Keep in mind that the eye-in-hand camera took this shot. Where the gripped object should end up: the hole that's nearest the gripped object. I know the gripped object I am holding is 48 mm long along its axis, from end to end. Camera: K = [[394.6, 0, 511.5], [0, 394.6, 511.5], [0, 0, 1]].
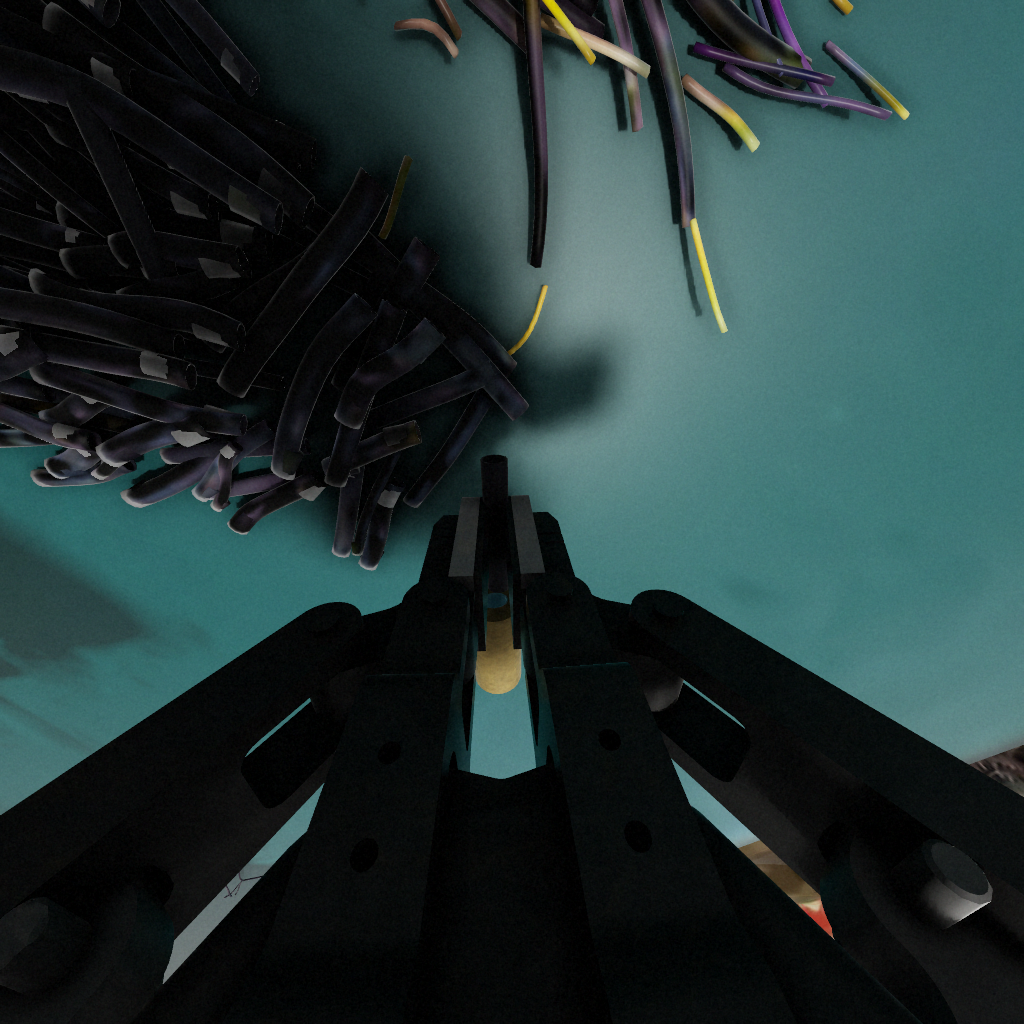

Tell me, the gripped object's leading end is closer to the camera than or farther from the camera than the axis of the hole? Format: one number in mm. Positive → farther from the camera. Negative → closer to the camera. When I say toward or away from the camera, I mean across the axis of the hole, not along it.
-2
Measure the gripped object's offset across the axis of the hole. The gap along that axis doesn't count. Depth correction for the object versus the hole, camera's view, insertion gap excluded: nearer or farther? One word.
farther
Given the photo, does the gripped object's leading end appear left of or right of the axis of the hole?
right
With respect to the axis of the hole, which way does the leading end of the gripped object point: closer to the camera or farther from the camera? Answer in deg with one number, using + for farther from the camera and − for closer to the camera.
3.2
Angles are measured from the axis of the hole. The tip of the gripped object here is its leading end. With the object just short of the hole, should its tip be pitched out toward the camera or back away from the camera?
Out toward the camera
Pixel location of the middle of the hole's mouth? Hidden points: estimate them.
(494,600)
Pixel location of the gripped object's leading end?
(498,587)
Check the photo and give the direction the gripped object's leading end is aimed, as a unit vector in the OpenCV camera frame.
[0.00, 0.78, 0.62]
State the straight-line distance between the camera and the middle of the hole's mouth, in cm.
13.8 cm
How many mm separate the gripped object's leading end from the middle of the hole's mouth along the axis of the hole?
8 mm
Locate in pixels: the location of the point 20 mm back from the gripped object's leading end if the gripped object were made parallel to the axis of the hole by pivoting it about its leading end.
(496,539)
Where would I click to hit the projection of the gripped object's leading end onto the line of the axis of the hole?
(493,582)
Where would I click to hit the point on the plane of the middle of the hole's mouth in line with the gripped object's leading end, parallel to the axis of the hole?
(499,604)
